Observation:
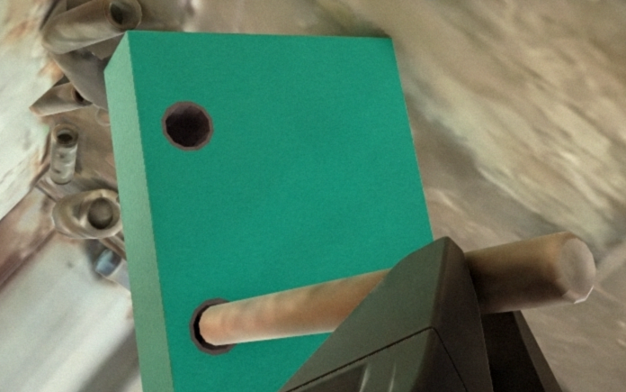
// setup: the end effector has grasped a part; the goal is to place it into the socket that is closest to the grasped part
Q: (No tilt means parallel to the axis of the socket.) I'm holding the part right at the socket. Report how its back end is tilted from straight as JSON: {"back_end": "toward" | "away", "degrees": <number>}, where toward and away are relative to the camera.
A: {"back_end": "away", "degrees": 7}
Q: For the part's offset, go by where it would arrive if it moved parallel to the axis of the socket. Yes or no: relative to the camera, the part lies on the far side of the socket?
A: No
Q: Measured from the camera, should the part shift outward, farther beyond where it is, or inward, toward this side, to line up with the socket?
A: Outward
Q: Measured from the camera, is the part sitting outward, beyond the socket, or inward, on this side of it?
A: Inward
